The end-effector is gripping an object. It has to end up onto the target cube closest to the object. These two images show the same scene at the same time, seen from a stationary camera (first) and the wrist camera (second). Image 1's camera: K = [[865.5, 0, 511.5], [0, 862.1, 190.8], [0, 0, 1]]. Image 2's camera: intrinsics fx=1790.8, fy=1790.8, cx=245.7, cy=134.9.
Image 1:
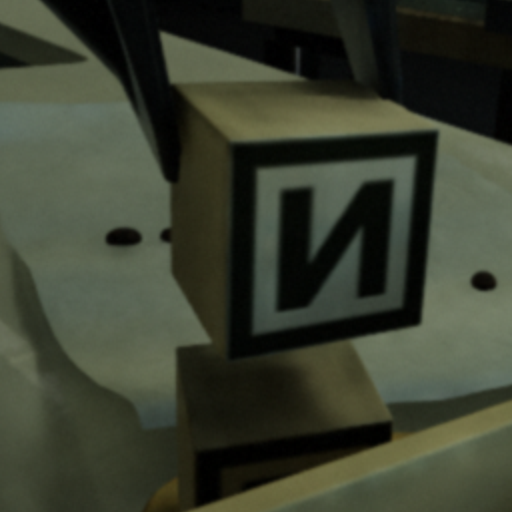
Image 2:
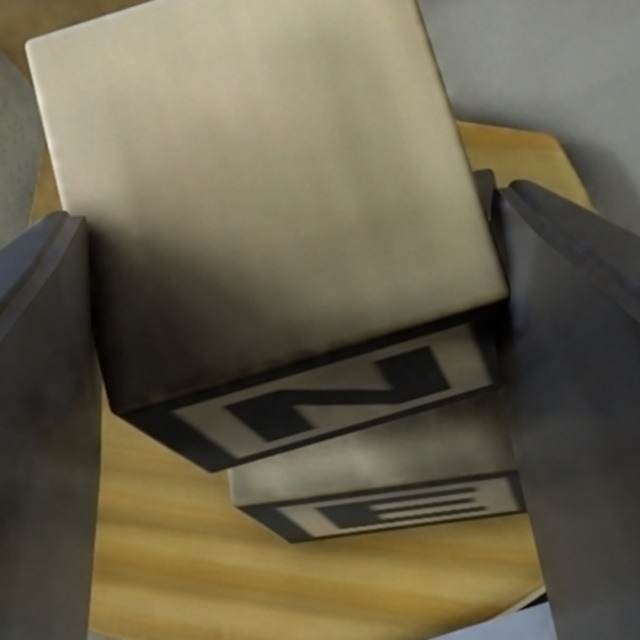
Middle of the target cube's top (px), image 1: (280,379)
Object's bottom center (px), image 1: (293,300)
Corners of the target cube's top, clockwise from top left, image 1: (174,345), (347,327), (395,417), (192,448)
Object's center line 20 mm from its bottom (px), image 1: (296,176)
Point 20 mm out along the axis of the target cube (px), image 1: (284,266)
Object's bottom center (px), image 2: (324,266)
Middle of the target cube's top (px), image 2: (363,334)
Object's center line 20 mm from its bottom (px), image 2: (285,202)
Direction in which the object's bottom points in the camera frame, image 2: [0.19, 0.32, 0.93]
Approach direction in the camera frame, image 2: [0.20, 0.31, 0.93]
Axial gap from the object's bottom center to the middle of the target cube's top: 15.6 mm
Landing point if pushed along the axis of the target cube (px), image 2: (349,306)
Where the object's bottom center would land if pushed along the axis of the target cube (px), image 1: (289,388)
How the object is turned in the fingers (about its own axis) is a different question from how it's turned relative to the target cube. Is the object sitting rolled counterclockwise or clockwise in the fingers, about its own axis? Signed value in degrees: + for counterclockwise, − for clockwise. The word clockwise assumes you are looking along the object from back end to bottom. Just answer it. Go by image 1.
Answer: 11
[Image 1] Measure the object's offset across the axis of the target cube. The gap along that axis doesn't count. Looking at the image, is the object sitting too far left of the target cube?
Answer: No
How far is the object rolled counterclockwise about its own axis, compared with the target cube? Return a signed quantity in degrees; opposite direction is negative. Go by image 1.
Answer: 8
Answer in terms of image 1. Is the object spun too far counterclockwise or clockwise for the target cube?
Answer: Counterclockwise
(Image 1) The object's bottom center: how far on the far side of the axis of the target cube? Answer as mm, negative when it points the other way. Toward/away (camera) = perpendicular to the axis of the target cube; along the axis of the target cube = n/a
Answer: -2.6
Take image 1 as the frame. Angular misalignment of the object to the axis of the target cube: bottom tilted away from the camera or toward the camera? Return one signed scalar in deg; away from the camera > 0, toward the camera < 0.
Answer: 0
